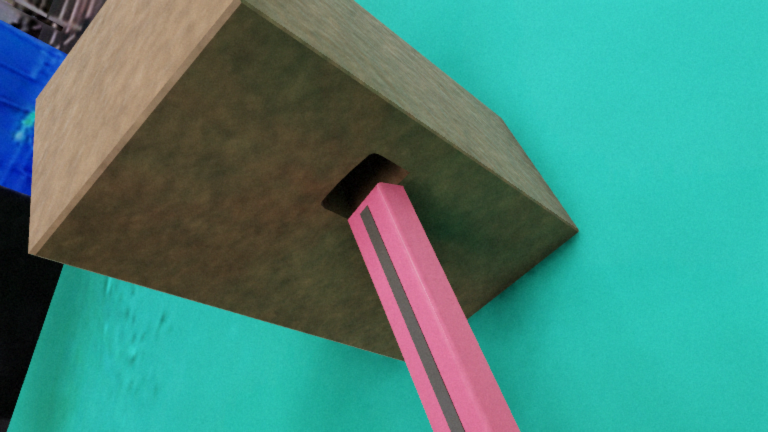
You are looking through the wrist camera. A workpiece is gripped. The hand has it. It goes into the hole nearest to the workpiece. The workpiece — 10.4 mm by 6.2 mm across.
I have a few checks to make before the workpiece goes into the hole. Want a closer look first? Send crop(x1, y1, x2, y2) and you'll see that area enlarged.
crop(230, 70, 520, 360)
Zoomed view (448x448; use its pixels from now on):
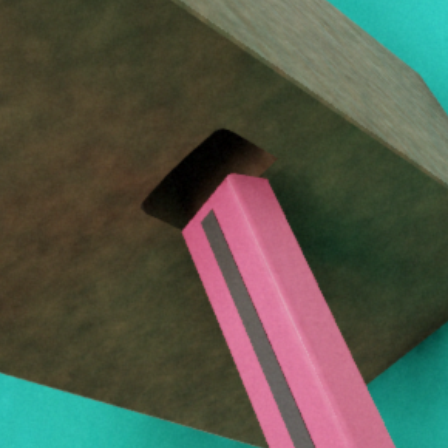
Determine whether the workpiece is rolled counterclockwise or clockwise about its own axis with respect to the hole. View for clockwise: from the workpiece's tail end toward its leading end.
counterclockwise
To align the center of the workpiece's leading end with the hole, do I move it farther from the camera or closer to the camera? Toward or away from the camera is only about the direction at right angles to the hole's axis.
closer
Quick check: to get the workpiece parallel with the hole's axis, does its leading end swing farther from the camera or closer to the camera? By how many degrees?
8° farther
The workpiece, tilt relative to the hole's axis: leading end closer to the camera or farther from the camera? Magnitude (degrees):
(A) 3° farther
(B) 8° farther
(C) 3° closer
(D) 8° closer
D
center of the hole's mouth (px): [206, 182]
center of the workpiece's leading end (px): [222, 205]
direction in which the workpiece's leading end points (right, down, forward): [-0.34, -0.77, 0.54]
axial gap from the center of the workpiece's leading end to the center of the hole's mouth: 3 mm
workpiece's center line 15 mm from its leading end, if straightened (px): [264, 303]
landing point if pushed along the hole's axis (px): [215, 189]
